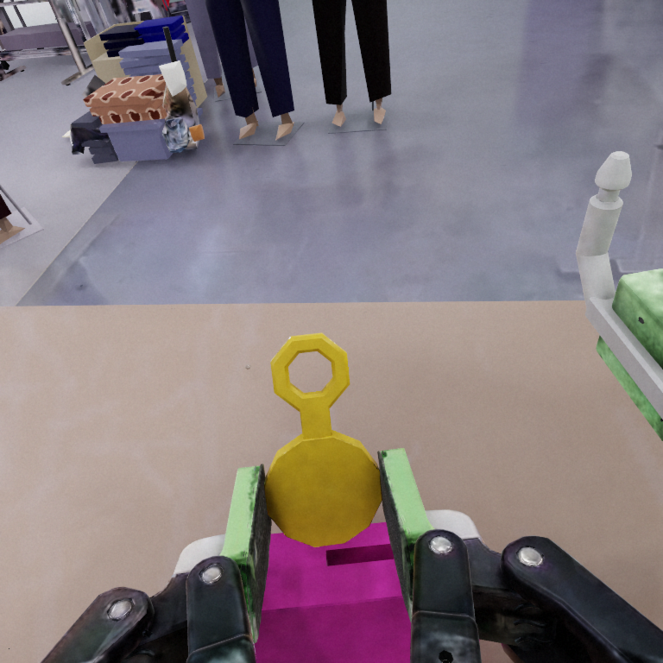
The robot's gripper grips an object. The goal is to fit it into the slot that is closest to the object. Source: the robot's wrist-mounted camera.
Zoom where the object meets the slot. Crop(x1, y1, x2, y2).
crop(180, 190, 560, 570)
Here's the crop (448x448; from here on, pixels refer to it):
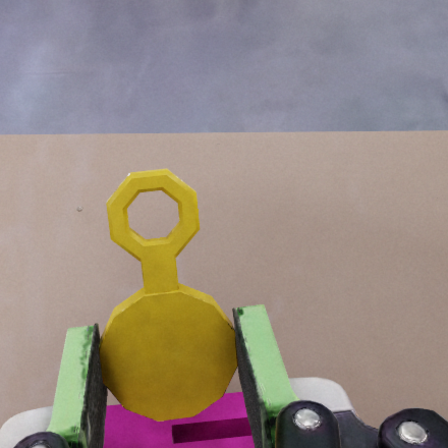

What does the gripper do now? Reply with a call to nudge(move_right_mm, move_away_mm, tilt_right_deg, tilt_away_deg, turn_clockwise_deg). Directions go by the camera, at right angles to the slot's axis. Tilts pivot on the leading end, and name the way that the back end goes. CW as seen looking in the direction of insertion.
nudge(16.7, 1.4, 1, -10, 2)

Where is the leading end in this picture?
(175, 413)

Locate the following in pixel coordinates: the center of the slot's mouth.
(237, 427)

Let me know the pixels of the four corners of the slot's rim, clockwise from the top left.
(171, 425), (299, 411), (305, 429), (172, 443)

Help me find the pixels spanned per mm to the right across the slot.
3.6

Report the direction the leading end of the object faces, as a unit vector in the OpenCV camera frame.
[0.10, 0.98, 0.17]

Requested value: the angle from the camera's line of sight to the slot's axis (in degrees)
45°

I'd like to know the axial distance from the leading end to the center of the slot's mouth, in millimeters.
7.9 mm

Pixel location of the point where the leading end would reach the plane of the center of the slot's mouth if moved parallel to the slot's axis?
(177, 435)

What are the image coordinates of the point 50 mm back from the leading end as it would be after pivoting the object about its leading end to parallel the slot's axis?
(158, 251)

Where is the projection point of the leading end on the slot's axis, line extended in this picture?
(235, 404)
